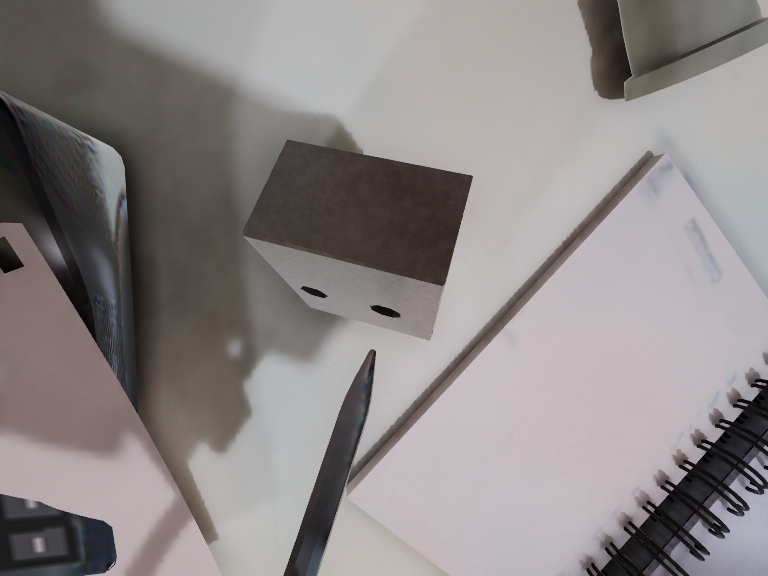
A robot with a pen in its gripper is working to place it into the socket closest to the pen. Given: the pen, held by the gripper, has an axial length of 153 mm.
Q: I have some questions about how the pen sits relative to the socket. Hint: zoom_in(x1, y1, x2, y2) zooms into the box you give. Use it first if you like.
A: zoom_in(310, 270, 480, 440)
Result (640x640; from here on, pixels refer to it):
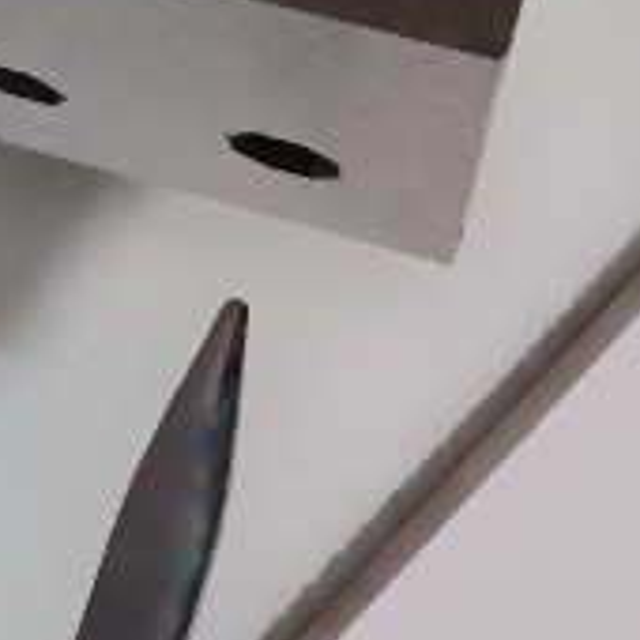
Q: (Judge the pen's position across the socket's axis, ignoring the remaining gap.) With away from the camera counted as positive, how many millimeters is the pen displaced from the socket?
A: 3.5 mm
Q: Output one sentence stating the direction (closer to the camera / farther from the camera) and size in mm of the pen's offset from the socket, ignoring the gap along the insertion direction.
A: The pen is 3.5 mm farther from the camera.
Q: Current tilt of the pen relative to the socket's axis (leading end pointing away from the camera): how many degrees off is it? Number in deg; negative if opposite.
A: -2
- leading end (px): (239, 298)
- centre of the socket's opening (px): (283, 156)
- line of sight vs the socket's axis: 76°
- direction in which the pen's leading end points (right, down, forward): [0.29, -0.92, 0.27]
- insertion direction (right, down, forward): [0.29, -0.91, 0.31]
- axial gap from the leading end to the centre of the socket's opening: 10.3 mm
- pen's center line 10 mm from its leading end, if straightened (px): (197, 434)
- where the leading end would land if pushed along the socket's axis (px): (280, 167)
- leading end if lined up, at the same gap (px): (241, 292)
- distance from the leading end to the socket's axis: 3.5 mm
